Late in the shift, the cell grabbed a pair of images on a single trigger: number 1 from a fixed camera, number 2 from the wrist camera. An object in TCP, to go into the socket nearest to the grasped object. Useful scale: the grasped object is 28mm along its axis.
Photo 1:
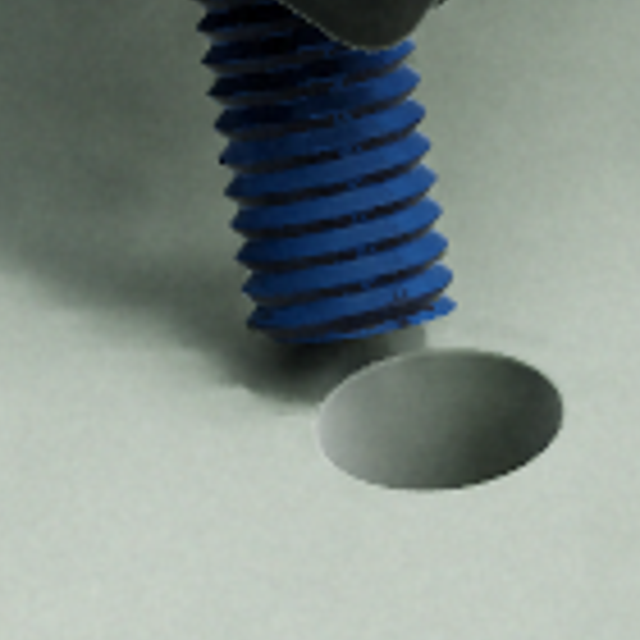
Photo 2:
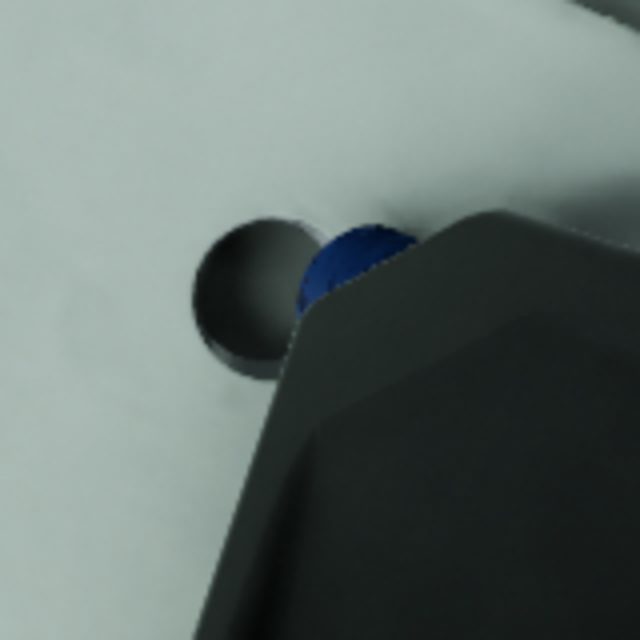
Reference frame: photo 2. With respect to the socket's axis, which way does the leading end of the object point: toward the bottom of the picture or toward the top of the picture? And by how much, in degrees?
11 degrees up
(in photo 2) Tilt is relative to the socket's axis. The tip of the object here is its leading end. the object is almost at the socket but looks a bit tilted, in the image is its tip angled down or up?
its tip is angled up.
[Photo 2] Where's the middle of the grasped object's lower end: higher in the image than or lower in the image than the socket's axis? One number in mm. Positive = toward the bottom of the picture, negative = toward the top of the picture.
-0.4
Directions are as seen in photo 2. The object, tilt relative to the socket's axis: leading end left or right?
Left
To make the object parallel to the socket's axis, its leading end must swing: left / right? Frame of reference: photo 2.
Right
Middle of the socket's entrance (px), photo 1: (438, 416)
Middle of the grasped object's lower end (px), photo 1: (353, 321)
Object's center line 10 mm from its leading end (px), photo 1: (310, 64)
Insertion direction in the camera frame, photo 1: [0.20, 0.85, 0.49]
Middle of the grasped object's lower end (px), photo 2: (360, 294)
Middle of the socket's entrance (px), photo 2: (275, 299)
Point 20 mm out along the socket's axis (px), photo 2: (296, 319)
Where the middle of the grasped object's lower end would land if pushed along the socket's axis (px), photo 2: (356, 292)
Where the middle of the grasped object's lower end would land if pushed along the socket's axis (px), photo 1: (359, 369)
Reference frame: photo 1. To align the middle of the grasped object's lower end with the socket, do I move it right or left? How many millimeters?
2.7 mm right
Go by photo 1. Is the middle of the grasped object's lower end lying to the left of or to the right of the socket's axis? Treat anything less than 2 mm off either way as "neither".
Left
